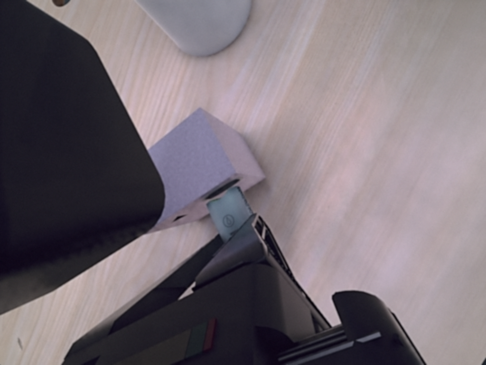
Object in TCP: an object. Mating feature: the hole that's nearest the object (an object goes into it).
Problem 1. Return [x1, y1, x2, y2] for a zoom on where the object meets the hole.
[170, 150, 270, 250]
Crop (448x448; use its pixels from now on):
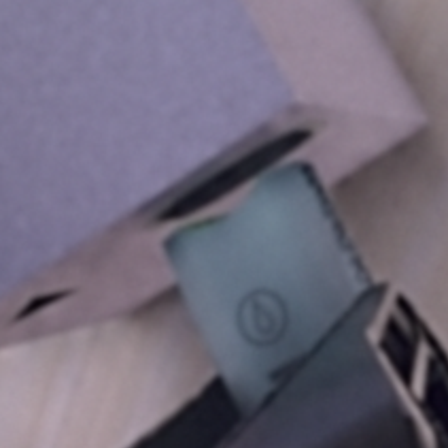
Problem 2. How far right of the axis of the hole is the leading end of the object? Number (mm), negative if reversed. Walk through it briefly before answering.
Leading end at (237, 204), hole at (235, 176)
Gap along the axis ≈ 3.8 mm
Pushed straight in, it lands at (225, 181)
Its miss has a component of 11.1 px left
Scale that way ≈ 6.98 px/mm
Offset = 11.1 / 6.98 = 1.6 mm
Answer: -1.6
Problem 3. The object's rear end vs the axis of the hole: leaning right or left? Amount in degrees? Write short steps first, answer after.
Leading end at (237, 204)
20 mm back along its center line: (298, 331)
If it were straight, that would be at (304, 329)
The difference has a component of 5.9 px left
At about 7.29 px/mm, that's 5.9 / 7.29 = 0.8 mm
Its rear end leans asin(0.8 / 20) = 2° that way, so its leading end points right
Answer: Left, 2 degrees
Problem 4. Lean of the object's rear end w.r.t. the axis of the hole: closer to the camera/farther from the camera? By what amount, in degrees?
Closer, 5 degrees
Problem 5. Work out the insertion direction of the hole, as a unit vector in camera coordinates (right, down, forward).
[-0.48, -0.86, 0.20]
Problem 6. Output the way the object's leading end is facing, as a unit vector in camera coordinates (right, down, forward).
[-0.44, -0.85, 0.28]
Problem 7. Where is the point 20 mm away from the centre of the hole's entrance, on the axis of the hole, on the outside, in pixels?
(301, 299)
